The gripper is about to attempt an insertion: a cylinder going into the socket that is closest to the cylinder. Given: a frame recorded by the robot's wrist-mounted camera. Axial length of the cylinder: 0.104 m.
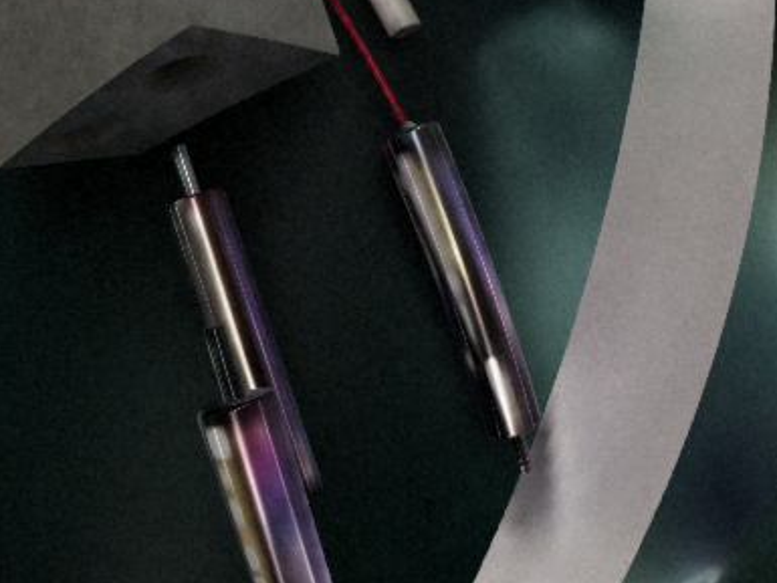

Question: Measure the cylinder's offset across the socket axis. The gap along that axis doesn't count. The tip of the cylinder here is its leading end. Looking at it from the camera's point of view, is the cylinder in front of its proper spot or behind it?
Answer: behind

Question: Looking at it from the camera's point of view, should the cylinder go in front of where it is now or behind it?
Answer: front

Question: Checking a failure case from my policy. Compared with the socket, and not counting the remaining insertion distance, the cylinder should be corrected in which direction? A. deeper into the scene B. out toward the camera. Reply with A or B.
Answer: B

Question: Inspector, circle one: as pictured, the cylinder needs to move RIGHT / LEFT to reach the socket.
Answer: Right

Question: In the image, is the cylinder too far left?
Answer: Yes

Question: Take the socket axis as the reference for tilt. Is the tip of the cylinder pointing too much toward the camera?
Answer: No

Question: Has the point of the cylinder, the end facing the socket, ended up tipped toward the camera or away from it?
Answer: Away from it
